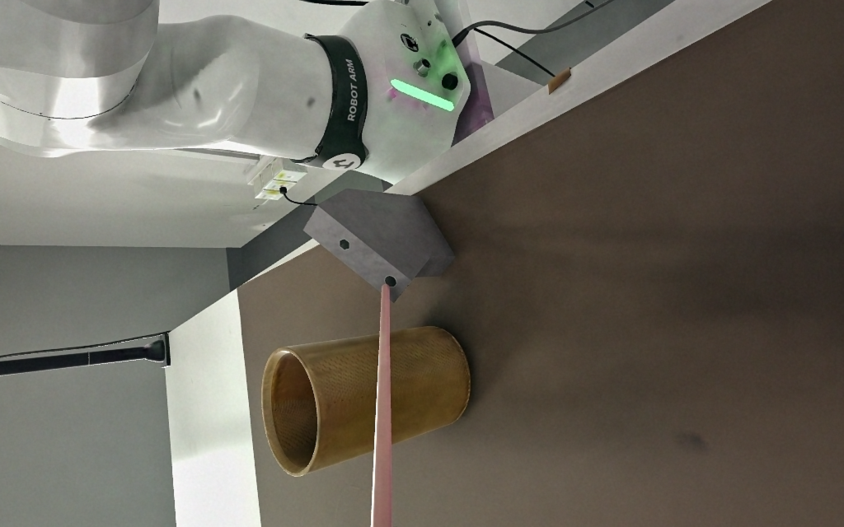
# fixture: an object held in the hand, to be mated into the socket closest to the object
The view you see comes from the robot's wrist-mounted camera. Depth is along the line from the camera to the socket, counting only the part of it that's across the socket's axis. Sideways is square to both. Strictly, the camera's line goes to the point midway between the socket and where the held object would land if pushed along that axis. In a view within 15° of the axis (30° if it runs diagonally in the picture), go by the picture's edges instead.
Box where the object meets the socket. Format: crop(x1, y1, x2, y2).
crop(330, 240, 430, 340)
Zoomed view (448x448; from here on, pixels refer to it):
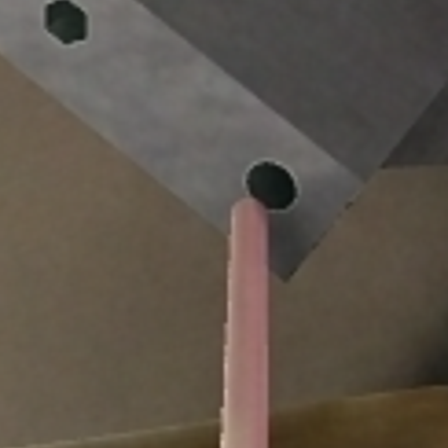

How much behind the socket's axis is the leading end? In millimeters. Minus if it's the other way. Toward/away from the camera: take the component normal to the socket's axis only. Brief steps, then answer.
Leading end at [249, 208], socket at [271, 186]
Gap along the axis ≈ 3.5 mm
Pushed straight in, it lands at [257, 198]
Its miss has a component of 18.0 px away from the viewer
Scale that way ≈ 5.31 px/mm
Offset = 18.0 / 5.31 = 3.4 mm
So: 3.4

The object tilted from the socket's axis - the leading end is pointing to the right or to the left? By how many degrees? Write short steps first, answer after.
Leading end at [249, 208]
50 mm back along its center line: [245, 398]
If it were straight, that would be at [104, 372]
The difference has a component of 122.6 px to the right
At about 7.52 px/mm, that's 122.6 / 7.52 = 16.3 mm
Its rear end leans asin(16.3 / 50) = 19° that way, so its leading end points to the left
So: Left, 19°

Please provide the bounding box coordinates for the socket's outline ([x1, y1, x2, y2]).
[246, 161, 296, 210]

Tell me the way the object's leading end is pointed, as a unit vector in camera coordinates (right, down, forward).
[-0.06, -0.46, 0.89]

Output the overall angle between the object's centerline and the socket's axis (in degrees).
22°
